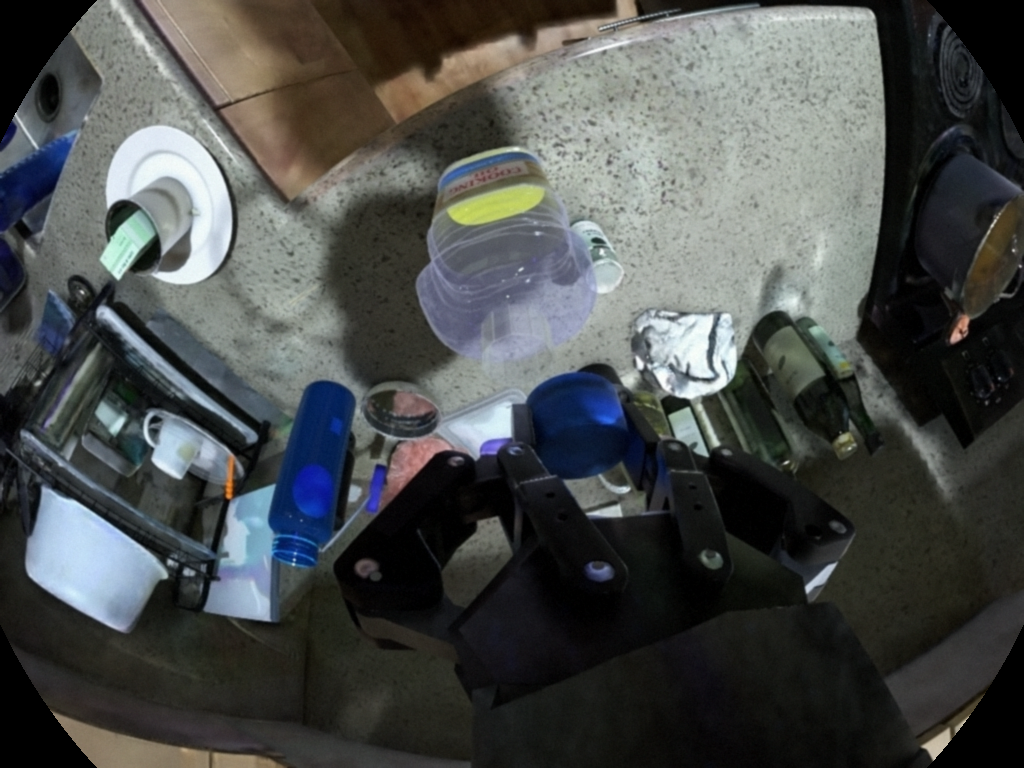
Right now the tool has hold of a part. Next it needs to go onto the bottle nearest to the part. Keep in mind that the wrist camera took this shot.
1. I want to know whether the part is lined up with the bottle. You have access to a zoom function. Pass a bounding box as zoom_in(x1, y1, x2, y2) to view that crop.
zoom_in(390, 240, 680, 530)
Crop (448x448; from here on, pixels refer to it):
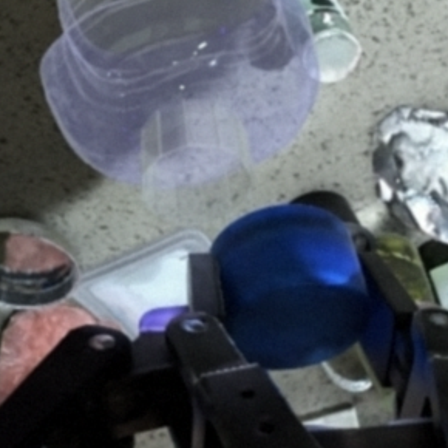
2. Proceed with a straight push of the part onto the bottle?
No. Move the part 20.8 mm left and 3.9 mm closer to the camera. Then guide it straight on.
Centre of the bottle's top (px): [197, 187]
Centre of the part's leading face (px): [279, 253]
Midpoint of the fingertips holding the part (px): [282, 281]
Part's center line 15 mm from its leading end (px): [287, 296]
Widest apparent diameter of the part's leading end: 145 px
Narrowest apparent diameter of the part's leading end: 92 px
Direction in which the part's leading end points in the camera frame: [-0.05, -0.73, 0.68]
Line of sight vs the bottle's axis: 45°
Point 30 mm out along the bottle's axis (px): [206, 262]
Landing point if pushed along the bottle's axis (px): [264, 184]
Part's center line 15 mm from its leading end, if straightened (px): [288, 296]
